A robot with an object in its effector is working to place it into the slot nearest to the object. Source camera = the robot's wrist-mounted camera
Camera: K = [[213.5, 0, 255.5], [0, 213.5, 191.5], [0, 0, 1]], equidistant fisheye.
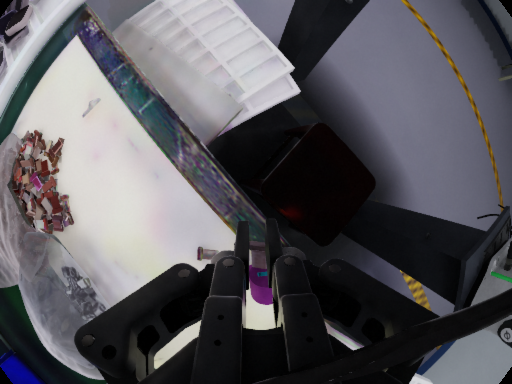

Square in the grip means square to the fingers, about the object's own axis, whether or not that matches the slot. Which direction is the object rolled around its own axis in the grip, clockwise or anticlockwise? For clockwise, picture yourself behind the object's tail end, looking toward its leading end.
Clockwise
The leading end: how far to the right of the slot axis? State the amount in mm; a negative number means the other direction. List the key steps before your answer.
Leading end at [259, 267], slot at [266, 273]
Gap along the axis ≈ 7.7 mm
Pushed straight in, it lands at [259, 274]
Its miss has a component of 7.0 px to the left
Scale that way ≈ 1.43 px/mm
Offset = 7.0 / 1.43 = 4.9 mm
So: -4.9
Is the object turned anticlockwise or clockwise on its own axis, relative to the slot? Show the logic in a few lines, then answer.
Across its leading end, its midline runs from [252, 266] to [266, 268]
Matched to the slot, that would run from [251, 268] to [266, 266]
So it's rolled about 24° clockwise
So: Clockwise
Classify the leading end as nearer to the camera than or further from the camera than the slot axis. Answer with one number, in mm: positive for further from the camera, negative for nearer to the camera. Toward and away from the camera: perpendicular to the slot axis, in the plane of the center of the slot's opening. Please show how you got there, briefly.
Leading end at [259, 267], slot at [266, 273]
Gap along the axis ≈ 7.7 mm
Pushed straight in, it lands at [259, 274]
Its miss has a component of 0.8 px nearer to the camera
Scale that way ≈ 1.08 px/mm
Offset = 0.8 / 1.08 = 0.7 mm
So: -0.7
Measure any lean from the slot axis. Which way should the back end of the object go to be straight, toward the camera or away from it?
Toward the camera, by 11°.
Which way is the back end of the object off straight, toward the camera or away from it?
Away from the camera, by 11°.
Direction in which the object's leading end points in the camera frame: [0.03, 0.95, 0.30]
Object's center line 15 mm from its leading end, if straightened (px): [258, 252]
